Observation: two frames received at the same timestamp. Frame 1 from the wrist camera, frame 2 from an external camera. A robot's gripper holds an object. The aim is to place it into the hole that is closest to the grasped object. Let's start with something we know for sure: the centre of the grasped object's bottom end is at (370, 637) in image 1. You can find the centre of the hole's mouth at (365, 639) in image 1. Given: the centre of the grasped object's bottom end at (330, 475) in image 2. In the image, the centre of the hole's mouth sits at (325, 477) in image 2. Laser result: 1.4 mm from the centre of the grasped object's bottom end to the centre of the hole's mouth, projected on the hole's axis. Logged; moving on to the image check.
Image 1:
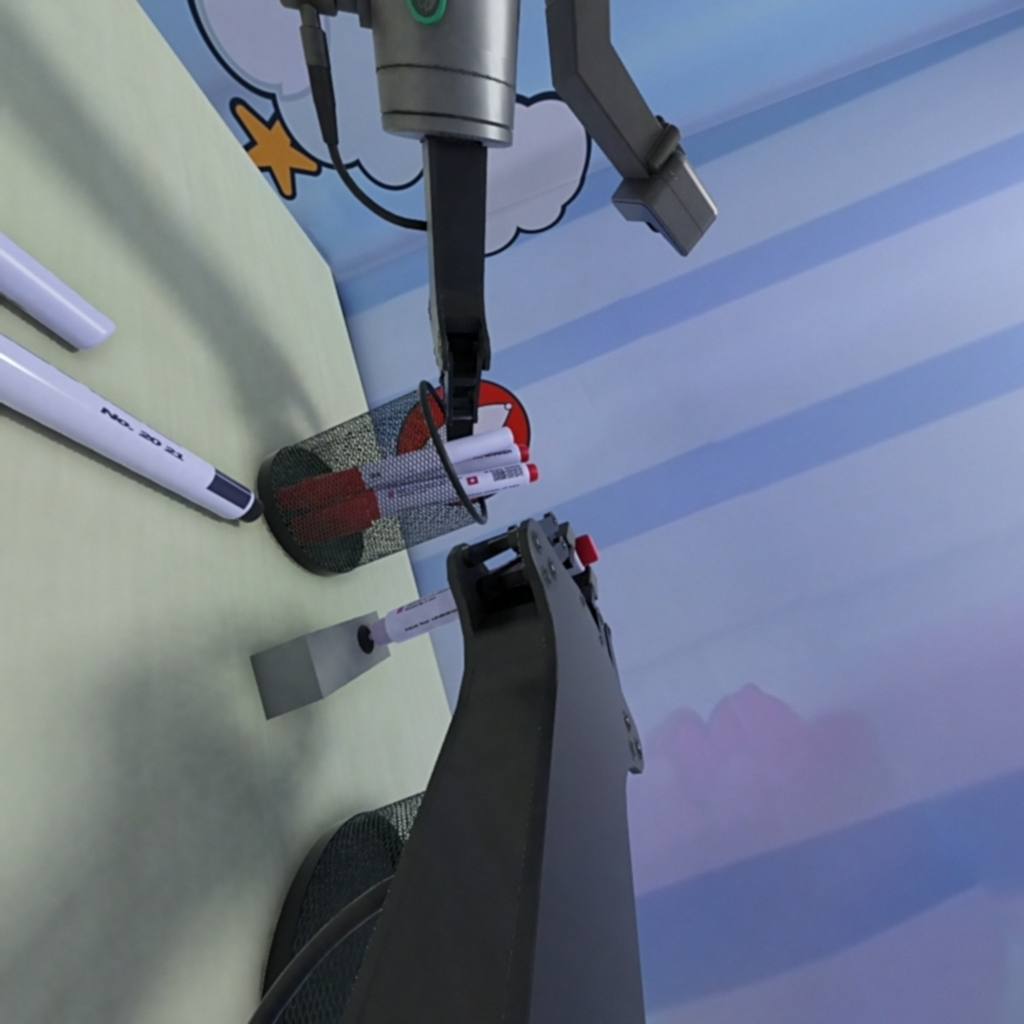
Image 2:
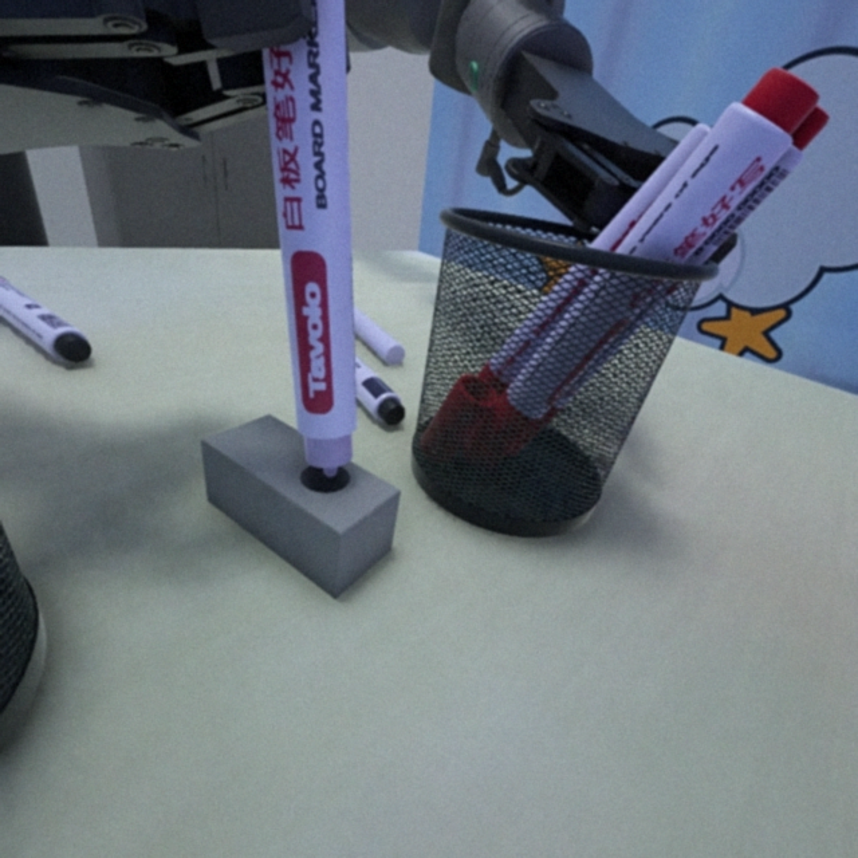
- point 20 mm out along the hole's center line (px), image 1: (401, 625)
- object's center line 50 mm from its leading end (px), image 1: (452, 603)
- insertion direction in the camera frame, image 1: [-0.93, 0.37, 0.06]
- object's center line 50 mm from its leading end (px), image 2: (320, 308)
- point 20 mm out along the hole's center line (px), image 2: (328, 421)
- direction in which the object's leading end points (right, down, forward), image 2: [-0.04, 0.91, 0.41]
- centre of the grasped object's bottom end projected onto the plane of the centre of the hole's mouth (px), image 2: (330, 479)
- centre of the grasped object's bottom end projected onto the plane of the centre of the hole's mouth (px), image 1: (367, 638)

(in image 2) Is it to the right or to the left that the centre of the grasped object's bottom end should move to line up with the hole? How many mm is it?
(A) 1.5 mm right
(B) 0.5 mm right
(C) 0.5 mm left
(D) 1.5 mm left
D

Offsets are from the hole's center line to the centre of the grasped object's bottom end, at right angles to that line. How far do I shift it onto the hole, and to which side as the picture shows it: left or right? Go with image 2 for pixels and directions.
1.5 mm to the left

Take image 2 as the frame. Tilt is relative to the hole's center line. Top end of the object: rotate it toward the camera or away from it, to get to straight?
Toward

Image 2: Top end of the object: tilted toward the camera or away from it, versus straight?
Away

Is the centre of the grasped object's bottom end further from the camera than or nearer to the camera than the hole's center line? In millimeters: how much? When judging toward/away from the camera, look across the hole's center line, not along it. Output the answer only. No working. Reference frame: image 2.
nearer, 1.1 mm

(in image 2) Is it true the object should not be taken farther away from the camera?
No

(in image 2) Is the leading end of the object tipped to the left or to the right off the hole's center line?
right

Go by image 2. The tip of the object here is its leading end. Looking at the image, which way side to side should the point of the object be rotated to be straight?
Left
